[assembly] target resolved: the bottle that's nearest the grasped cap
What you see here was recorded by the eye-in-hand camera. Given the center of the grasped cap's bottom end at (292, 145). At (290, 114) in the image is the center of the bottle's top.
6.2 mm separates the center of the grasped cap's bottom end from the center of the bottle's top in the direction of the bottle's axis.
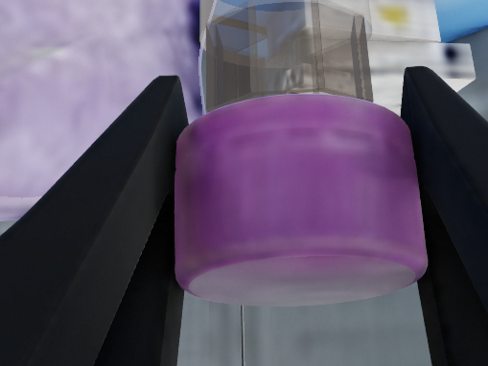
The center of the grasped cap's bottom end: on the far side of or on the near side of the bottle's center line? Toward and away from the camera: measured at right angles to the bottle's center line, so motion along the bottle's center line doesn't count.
Near side

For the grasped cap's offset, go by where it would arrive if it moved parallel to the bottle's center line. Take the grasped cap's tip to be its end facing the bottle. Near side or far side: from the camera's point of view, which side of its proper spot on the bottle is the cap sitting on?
Near side

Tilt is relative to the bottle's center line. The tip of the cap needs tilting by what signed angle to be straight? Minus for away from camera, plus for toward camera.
+9°

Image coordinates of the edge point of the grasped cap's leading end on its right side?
(409, 138)

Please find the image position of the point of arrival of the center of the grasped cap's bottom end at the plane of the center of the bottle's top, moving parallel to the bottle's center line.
(290, 99)

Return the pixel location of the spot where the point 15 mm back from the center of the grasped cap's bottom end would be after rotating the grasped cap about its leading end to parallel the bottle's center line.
(300, 269)

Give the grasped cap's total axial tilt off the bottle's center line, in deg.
9°
